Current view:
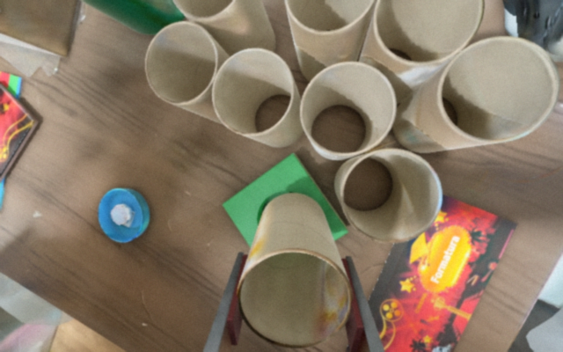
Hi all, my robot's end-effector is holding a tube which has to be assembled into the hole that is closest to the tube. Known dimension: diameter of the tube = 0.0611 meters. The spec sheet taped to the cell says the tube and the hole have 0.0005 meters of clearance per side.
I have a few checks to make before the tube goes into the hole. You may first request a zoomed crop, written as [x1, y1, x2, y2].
[210, 150, 400, 340]
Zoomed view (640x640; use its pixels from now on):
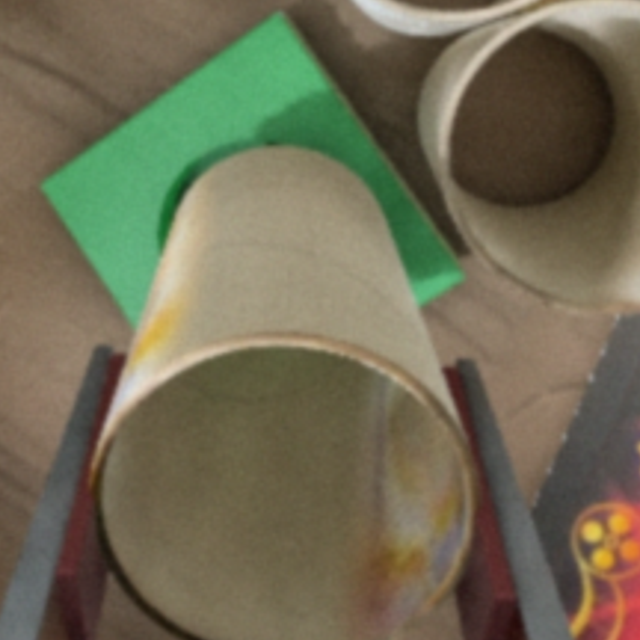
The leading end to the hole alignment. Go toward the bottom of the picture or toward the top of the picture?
down
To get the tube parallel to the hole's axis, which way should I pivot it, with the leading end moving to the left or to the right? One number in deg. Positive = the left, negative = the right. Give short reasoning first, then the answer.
Leading end at [279, 250]
50 mm back along its center line: [280, 349]
If it were straight, that would be at [246, 308]
The difference has a component of 33.0 px to the right
At about 4.61 px/mm, that's 33.0 / 4.61 = 7.2 mm
Its rear end leans asin(7.2 / 50) = 8° that way, so its leading end points to the left
=> -8
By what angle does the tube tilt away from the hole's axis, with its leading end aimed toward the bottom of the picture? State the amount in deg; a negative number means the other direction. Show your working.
Leading end at [279, 250]
50 mm back along its center line: [280, 349]
If it were straight, that would be at [246, 308]
The difference has a component of 40.5 px toward the bottom of the picture
At about 4.59 px/mm, that's 40.5 / 4.59 = 8.8 mm
Its rear end leans asin(8.8 / 50) = 10° that way, so its leading end points toward the top of the picture
=> -10
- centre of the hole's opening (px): [254, 239]
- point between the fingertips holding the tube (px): [281, 399]
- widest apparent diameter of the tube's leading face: 219 px
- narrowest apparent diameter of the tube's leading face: 202 px
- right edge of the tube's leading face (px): [389, 249]
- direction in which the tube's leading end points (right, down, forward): [0.05, -0.22, 0.98]
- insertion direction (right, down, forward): [0.19, -0.04, 0.98]
